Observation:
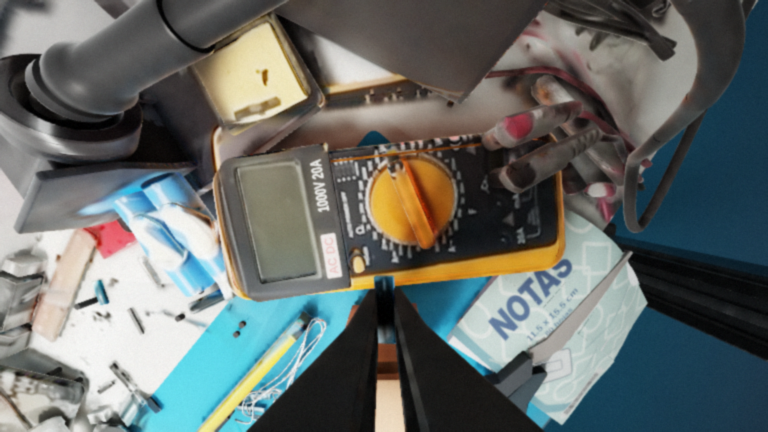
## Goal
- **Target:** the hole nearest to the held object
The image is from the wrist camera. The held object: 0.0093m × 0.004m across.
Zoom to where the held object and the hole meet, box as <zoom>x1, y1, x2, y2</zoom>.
<zoom>320, 240, 480, 400</zoom>
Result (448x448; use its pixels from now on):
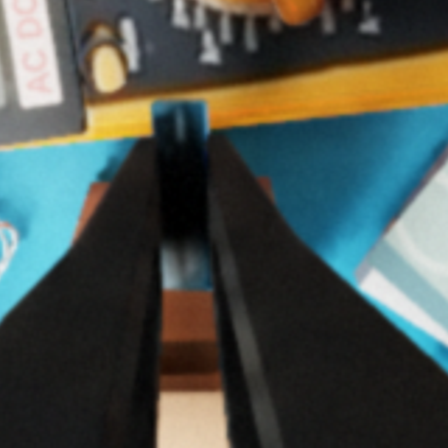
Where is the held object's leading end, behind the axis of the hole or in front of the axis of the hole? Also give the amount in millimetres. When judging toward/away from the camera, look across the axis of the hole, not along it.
1.8 mm behind
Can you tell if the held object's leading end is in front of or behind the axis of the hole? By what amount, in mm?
1.8 mm behind
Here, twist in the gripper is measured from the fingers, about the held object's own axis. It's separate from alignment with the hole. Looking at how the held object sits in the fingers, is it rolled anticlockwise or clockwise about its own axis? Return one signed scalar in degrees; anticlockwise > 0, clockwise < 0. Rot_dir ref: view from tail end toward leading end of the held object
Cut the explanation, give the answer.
-13
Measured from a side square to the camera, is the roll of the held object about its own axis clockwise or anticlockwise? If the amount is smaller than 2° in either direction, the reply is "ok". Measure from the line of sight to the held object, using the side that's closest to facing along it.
clockwise
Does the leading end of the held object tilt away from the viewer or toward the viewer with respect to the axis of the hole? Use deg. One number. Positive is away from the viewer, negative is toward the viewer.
-13
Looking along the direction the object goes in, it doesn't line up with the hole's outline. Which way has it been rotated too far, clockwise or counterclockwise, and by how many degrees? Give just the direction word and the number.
clockwise 11
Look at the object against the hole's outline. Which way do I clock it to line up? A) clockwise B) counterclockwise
B
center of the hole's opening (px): [179, 357]
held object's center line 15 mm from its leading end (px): [182, 189]
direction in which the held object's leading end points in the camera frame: [0.04, 0.99, -0.12]
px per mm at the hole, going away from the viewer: 4.5
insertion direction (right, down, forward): [0.04, 0.99, 0.10]
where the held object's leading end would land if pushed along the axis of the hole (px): [189, 348]
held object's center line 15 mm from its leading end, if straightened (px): [182, 197]
